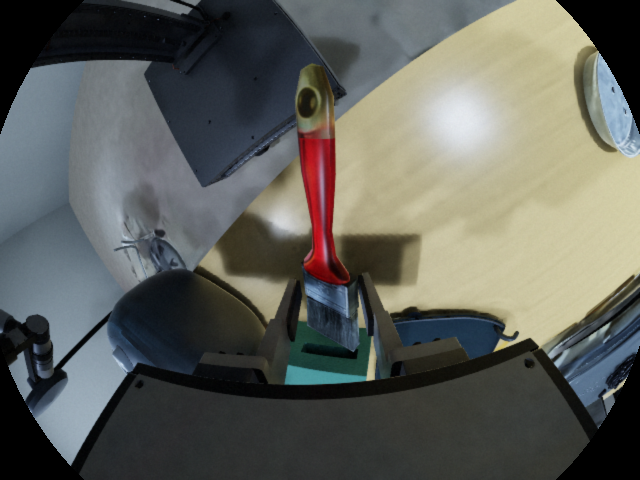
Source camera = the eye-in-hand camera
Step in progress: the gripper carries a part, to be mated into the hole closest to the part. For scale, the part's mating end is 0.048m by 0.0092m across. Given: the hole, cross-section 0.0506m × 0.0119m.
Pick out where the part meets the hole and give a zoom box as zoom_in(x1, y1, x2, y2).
zoom_in(200, 80, 540, 420)
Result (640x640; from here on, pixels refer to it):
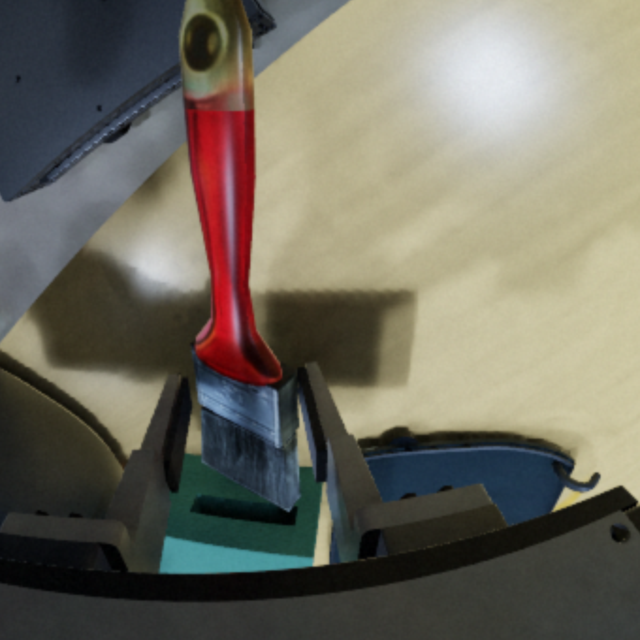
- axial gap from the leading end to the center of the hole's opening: 23.3 mm
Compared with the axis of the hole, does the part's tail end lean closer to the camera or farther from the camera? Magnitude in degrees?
5.5° closer
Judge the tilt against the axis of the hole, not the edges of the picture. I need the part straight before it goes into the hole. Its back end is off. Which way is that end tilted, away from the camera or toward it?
Toward the camera.
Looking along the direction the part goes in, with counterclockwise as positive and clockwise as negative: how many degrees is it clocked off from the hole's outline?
-25.4°
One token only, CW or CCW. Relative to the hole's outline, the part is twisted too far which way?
CW
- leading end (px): [248, 479]
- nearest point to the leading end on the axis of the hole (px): [240, 480]
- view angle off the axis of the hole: 36.0°
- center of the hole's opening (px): [243, 510]
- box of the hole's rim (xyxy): [189, 493, 298, 526]
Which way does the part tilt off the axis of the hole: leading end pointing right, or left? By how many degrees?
0.6° right
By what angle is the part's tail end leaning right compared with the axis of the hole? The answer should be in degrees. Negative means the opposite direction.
-0.6
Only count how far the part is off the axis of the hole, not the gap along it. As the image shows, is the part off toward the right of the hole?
Yes
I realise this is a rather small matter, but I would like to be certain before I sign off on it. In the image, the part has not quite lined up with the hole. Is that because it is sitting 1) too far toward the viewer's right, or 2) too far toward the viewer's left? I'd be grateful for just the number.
1
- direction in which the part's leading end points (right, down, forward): [0.09, 0.84, 0.53]
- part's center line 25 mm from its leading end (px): [245, 445]
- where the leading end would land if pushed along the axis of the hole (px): [251, 509]
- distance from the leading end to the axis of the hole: 3.6 mm
